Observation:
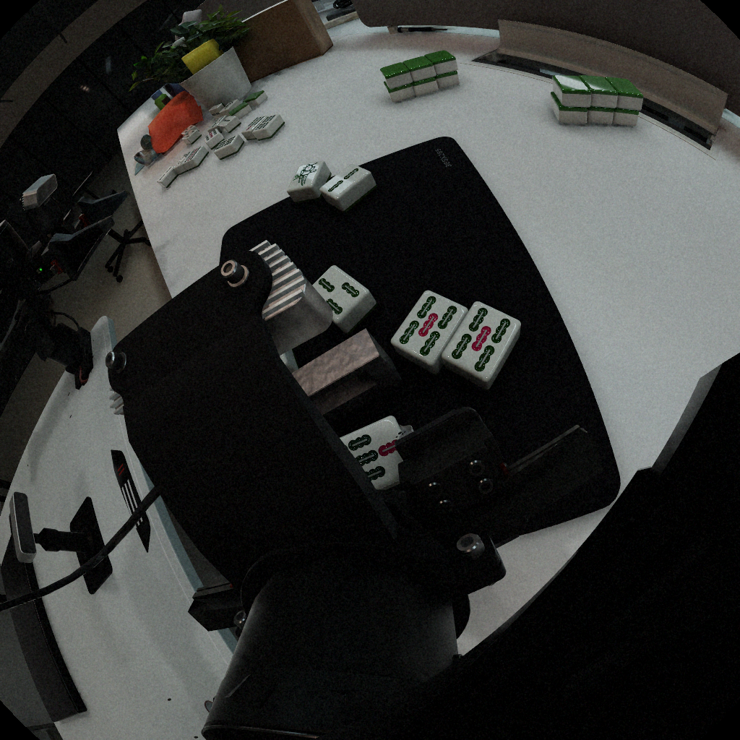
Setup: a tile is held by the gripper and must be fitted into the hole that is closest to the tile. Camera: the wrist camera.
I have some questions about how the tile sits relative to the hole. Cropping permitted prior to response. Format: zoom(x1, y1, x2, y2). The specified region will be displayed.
zoom(250, 310, 430, 490)
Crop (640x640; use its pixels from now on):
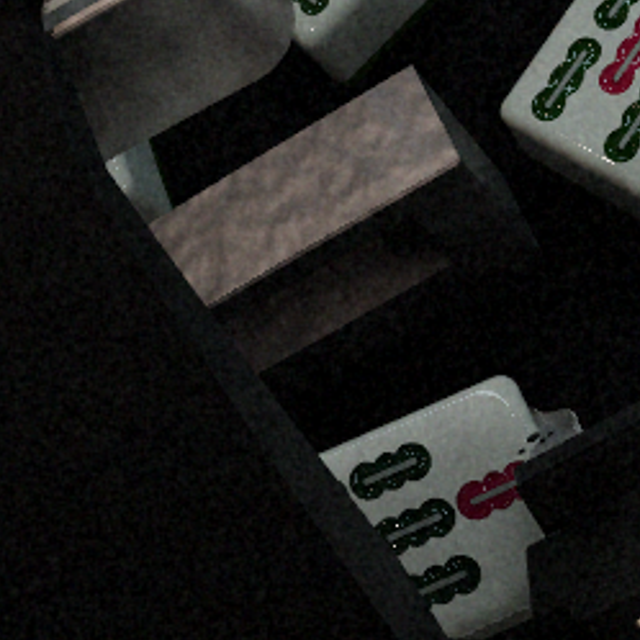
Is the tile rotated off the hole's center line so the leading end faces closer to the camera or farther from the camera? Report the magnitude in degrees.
1° closer
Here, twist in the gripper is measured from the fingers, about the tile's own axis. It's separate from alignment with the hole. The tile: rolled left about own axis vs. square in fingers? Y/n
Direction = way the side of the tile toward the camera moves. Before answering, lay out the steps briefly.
Across its leading end, its midline runs from (255, 499) to (512, 387)
Square in the fingers, that would run from (266, 504) to (506, 379)
So it's rolled about 12° right
Answer: no
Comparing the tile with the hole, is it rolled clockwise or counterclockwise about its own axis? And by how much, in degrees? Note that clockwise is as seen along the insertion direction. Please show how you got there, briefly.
Across its leading end, its midline runs from (255, 499) to (512, 387)
Matched to the hole, that would run from (266, 504) to (506, 379)
So it's rolled about 13° clockwise
Answer: 13° clockwise
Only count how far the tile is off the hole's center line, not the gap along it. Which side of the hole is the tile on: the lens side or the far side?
the lens side
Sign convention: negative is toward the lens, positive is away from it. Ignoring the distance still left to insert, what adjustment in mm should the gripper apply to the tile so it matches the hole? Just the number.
5.5
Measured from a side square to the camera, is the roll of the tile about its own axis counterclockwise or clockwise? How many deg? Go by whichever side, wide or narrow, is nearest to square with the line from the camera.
4° counterclockwise
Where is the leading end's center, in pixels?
(383, 444)
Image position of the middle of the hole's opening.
(320, 305)
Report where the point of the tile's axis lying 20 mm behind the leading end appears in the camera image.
(433, 561)
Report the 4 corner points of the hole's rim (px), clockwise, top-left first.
(175, 352), (412, 215), (460, 259), (242, 382)
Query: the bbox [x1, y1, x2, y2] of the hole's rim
[175, 215, 460, 382]
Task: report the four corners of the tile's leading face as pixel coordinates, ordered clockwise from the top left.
(235, 484), (506, 366), (516, 406), (272, 512)
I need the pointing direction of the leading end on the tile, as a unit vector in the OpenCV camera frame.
[-0.38, -0.81, 0.44]
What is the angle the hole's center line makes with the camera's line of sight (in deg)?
65
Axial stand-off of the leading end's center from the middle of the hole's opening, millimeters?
28.5 mm
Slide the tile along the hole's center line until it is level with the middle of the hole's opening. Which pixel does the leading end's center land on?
(318, 291)
